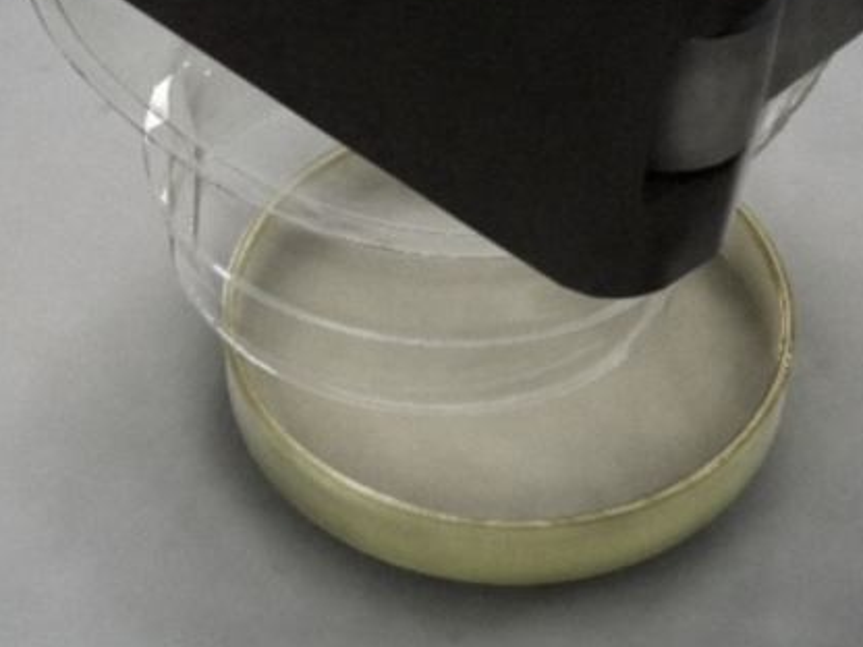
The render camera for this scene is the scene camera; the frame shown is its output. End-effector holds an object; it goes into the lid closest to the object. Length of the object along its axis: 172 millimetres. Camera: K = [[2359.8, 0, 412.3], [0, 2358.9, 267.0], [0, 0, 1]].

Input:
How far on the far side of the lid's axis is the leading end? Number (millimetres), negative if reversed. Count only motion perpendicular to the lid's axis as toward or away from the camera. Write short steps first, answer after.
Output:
Leading end at [424, 241], lid at [507, 300]
Gap along the axis ≈ 4.1 mm
Pushed straight in, it lands at [424, 266]
Its miss has a component of 33.1 px away from the camera
Scale that way ≈ 6.3 px/mm
Offset = 33.1 / 6.3 = 5.3 mm
Answer: 5.3

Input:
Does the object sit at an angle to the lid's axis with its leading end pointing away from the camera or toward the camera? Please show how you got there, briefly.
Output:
If it were straight, the object would be seen about 44° from end-on
It's seen about 50° from end-on
Its top leans 50 - 44 = 6° away from the camera, so its leading end points toward the camera
Answer: Toward
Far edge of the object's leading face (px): [429, 89]
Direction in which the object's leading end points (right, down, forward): [-0.07, 0.75, 0.66]
